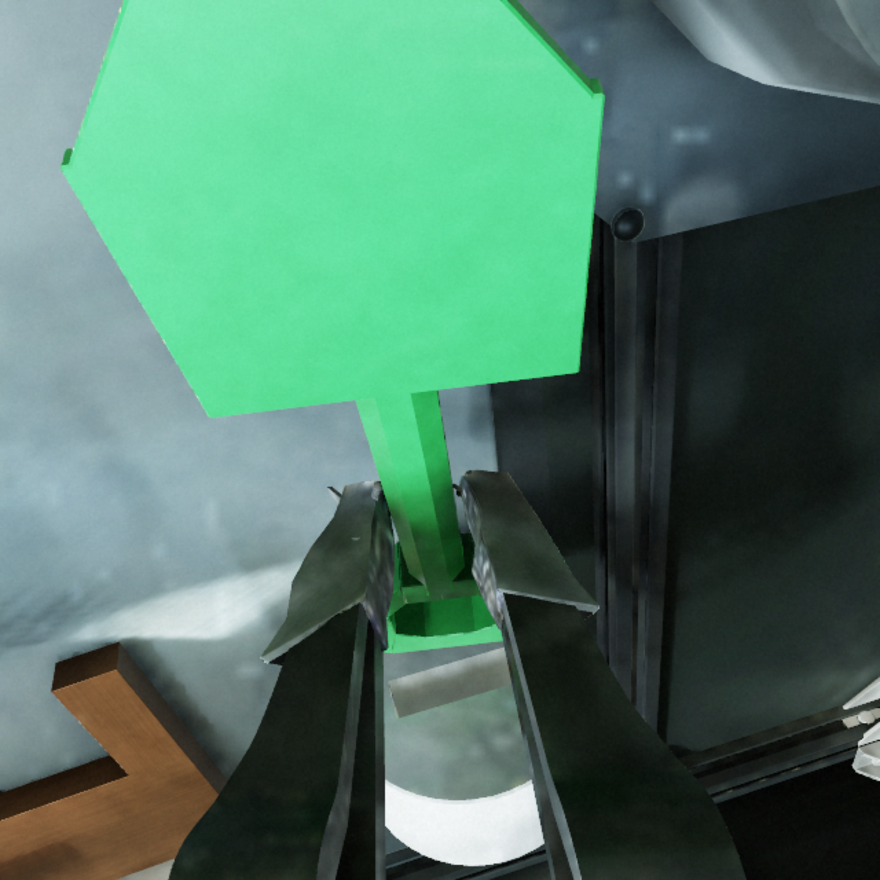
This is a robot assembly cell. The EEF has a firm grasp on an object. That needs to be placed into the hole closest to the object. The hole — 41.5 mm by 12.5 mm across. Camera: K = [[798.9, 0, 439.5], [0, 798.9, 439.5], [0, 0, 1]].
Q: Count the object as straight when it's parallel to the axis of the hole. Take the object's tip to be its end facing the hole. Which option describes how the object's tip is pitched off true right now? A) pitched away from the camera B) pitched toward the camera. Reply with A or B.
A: A

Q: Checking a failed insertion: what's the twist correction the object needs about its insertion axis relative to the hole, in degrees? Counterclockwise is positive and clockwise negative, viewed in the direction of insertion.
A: 11.2°

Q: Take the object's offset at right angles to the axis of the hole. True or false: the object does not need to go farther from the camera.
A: False

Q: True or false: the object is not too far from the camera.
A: True
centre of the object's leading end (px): (451, 626)
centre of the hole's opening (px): (463, 678)
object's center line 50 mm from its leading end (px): (432, 545)
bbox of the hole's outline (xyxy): [387, 640, 540, 719]
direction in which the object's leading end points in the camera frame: [0.09, 0.53, 0.84]
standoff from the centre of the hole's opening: 26.1 mm
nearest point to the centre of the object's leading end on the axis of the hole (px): (451, 620)
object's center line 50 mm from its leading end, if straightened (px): (423, 485)
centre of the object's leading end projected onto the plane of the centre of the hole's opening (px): (462, 684)
